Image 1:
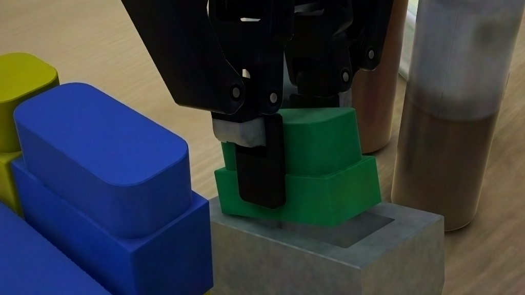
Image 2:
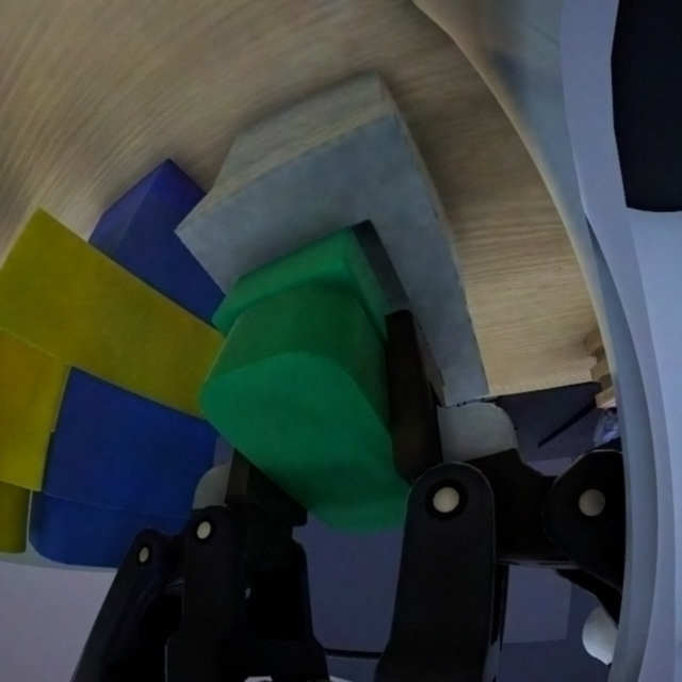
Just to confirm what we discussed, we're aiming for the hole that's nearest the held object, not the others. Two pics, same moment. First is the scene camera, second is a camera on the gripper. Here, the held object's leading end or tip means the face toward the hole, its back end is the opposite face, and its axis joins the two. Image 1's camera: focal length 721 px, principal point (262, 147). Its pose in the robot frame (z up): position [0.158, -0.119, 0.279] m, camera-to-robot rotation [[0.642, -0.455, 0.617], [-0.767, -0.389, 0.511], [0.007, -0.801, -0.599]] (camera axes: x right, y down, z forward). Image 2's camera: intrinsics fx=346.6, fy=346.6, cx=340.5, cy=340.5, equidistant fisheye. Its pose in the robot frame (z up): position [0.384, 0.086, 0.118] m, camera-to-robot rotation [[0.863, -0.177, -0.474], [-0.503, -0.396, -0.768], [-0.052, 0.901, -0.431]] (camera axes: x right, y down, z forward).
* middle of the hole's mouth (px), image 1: (308, 215)
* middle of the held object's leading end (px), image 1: (298, 207)
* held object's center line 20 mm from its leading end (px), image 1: (290, 160)
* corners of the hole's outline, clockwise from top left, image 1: (226, 212), (277, 189), (396, 219), (346, 248)
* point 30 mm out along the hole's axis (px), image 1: (303, 147)
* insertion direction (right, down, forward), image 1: [0.08, 0.95, 0.29]
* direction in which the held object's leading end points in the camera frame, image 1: [0.17, 0.97, 0.19]
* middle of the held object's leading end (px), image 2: (347, 350)
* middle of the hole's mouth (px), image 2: (362, 338)
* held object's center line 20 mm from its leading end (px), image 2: (343, 404)
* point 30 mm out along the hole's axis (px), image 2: (365, 431)
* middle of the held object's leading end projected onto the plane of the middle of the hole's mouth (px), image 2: (348, 338)
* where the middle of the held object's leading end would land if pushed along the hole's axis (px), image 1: (299, 217)
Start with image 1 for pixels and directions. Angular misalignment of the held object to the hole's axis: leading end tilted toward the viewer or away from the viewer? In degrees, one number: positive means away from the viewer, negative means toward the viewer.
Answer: -6
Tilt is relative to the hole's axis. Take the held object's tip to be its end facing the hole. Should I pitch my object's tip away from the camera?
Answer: Yes.
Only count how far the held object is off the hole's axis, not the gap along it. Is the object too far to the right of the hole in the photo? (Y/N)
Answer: N
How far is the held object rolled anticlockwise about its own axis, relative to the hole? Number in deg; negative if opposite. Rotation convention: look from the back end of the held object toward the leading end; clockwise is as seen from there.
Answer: 0
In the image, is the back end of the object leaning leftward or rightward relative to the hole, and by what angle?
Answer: Leftward, 5°
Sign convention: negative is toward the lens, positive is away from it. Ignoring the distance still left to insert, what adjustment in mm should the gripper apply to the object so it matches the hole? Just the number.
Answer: 1.5
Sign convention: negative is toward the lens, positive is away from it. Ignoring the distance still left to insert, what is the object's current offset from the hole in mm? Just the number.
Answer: -1.5
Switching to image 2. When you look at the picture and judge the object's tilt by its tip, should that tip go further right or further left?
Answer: The tip should go further left.
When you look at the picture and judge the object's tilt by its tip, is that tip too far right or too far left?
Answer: The tip is too far right.
